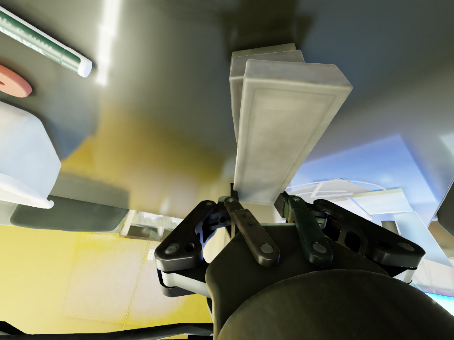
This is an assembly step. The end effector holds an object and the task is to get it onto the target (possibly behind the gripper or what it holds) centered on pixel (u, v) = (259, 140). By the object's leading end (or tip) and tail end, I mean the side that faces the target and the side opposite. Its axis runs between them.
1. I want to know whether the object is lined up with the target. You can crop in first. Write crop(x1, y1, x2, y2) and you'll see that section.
crop(110, 0, 370, 260)
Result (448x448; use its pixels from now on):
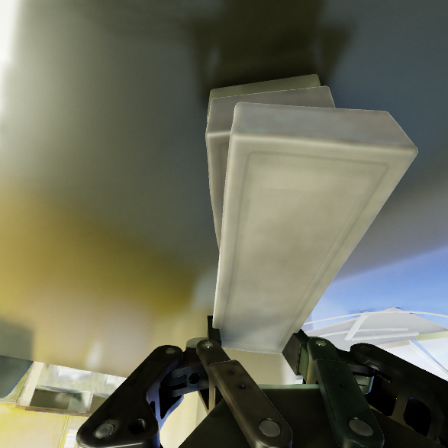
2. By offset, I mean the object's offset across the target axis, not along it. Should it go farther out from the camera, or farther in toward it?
Farther out from the camera, 11 mm.
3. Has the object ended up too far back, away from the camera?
No
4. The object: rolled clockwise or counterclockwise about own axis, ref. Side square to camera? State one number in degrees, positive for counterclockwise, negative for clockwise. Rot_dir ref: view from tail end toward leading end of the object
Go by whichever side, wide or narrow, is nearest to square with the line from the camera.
-15.1
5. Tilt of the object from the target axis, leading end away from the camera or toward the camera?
Away
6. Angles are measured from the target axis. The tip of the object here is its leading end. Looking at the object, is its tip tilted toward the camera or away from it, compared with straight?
away
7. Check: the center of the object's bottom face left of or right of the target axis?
Right
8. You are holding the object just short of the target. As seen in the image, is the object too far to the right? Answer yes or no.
Yes
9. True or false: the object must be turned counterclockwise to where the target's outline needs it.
True
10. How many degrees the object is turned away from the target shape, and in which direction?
8.1° clockwise
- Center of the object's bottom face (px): (266, 253)
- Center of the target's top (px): (257, 242)
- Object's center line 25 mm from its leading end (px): (268, 291)
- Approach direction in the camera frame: [0.08, -0.89, 0.45]
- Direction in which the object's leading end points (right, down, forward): [0.11, -0.79, 0.60]
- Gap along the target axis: 16 mm
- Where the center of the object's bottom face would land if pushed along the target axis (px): (265, 228)
